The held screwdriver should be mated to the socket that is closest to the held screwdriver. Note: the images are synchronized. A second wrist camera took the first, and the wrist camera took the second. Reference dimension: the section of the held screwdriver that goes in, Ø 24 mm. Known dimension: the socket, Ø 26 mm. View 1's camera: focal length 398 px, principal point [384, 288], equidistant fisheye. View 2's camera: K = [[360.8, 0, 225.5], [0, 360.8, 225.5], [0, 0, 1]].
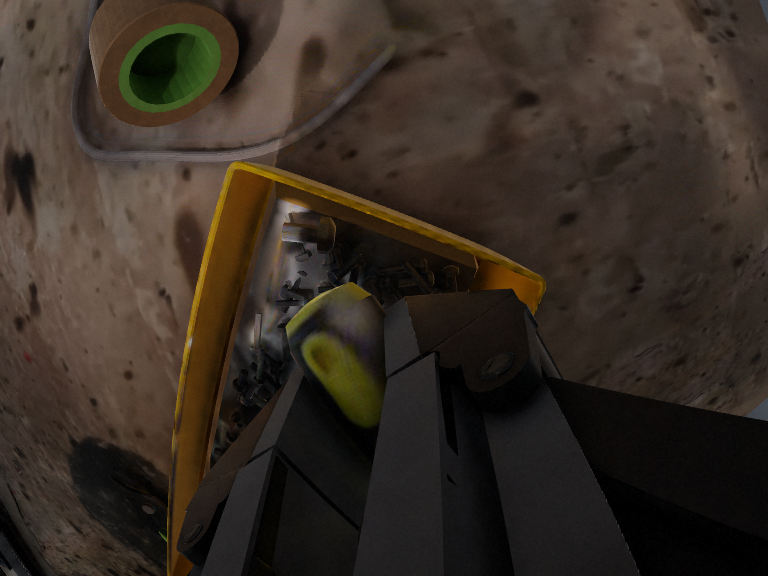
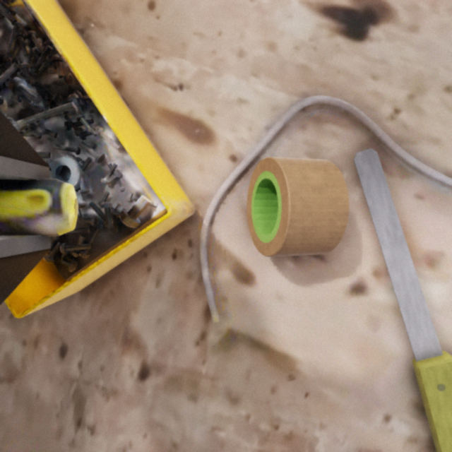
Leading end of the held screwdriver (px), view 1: [315, 300]
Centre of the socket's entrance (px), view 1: [170, 70]
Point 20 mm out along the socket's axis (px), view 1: [189, 108]
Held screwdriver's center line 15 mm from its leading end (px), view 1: [352, 353]
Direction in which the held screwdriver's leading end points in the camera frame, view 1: [-0.57, -0.82, 0.06]
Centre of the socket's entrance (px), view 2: [265, 207]
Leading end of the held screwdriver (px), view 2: [76, 207]
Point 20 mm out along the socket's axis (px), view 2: [223, 207]
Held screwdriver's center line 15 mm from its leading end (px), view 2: [37, 207]
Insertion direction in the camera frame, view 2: [0.95, -0.02, 0.32]
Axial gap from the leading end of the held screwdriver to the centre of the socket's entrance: 80.4 mm
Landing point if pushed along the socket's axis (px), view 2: [253, 207]
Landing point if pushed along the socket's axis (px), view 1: [196, 91]
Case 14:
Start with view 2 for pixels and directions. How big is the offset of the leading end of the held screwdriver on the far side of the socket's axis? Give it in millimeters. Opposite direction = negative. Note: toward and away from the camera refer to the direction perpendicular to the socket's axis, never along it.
13.9
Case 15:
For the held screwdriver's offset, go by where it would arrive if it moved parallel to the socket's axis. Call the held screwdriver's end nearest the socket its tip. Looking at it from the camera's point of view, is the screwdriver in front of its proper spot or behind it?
behind
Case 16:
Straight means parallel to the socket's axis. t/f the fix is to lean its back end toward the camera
true
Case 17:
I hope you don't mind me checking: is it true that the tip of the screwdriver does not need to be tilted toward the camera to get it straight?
Yes
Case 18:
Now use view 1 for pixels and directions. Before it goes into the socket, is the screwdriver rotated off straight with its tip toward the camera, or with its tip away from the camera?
It's rotated with its tip toward the camera.
